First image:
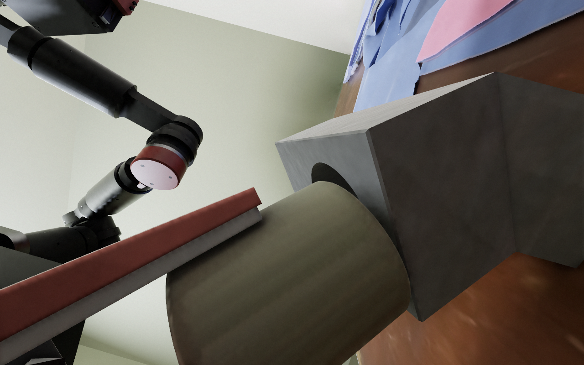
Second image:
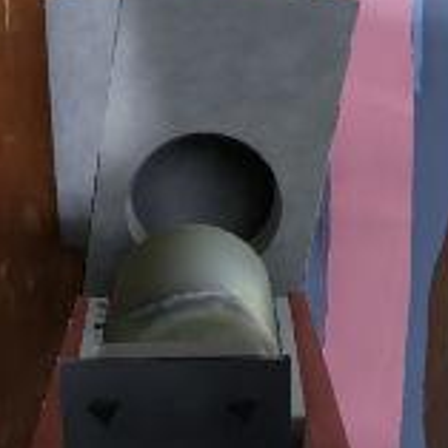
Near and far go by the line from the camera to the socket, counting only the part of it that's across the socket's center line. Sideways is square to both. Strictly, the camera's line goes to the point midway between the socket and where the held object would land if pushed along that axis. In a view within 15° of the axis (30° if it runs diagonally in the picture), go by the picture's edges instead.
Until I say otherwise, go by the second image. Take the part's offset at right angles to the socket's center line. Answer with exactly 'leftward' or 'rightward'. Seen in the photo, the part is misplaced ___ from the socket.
leftward
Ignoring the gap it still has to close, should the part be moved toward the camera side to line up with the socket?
Yes
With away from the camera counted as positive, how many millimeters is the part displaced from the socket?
20 mm
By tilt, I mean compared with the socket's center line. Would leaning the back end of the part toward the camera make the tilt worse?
No
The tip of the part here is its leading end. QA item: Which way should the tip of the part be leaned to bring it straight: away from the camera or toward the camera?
The tip should be leaned 3° away from the camera.
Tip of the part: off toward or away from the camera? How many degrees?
Toward, 3°
